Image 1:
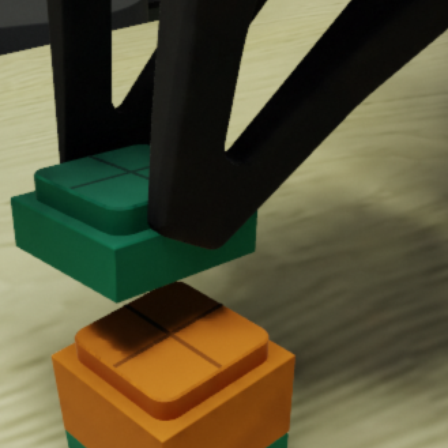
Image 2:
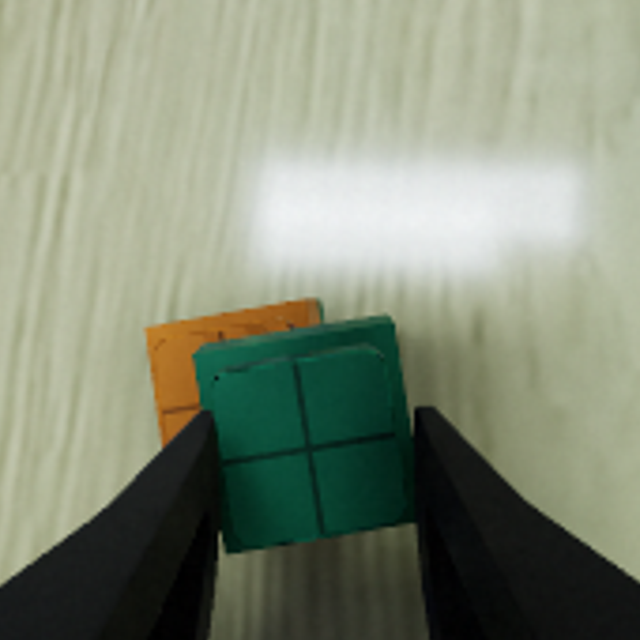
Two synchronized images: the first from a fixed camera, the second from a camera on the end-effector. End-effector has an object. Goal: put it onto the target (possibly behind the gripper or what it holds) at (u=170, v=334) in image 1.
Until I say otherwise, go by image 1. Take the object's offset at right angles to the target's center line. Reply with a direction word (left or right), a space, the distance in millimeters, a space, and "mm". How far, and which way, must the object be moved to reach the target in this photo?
right 6 mm
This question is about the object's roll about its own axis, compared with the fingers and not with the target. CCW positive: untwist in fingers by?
-8°
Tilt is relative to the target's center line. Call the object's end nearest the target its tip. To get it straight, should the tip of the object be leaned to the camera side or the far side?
Lean it 8° to the far side.
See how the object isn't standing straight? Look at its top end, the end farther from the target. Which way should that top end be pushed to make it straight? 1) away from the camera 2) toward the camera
2
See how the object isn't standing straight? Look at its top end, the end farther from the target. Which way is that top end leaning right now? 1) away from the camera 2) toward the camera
1
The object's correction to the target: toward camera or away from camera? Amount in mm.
Toward camera, 15 mm.
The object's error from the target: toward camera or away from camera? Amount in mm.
Away from camera, 15 mm.
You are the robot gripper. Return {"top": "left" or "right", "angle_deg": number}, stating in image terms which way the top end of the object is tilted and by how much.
{"top": "right", "angle_deg": 3}
